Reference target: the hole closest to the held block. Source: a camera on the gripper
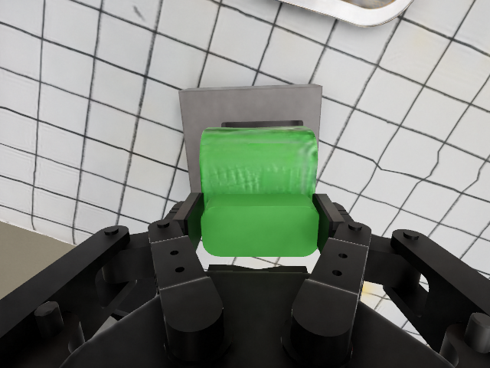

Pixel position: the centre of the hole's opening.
(262, 160)
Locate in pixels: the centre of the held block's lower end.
(256, 174)
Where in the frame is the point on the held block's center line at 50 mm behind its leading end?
(256, 200)
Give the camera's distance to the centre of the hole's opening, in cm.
23.9 cm
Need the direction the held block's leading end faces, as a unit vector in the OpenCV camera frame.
[0.03, -0.30, 0.95]
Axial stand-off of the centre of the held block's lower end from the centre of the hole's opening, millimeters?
Unclear at this size: about 45 to 70 mm. A closer look would settle it.
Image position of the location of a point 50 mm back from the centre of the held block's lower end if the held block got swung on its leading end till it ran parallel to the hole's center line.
(255, 209)
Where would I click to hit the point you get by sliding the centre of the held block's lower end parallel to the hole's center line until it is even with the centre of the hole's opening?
(256, 151)
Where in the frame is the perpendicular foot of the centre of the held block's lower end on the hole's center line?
(263, 185)
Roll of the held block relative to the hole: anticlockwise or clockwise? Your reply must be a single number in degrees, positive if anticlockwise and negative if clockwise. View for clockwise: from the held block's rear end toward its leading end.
-0.9
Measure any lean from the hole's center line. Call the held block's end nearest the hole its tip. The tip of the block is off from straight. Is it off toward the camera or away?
away
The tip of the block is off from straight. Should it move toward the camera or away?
toward
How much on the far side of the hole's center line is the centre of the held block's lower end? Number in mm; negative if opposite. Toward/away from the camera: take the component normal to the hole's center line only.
-8.1
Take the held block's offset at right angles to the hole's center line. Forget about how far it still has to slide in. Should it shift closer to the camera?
No
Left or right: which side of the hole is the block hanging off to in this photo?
left
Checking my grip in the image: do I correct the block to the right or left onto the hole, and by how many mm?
Right, 4.7 mm
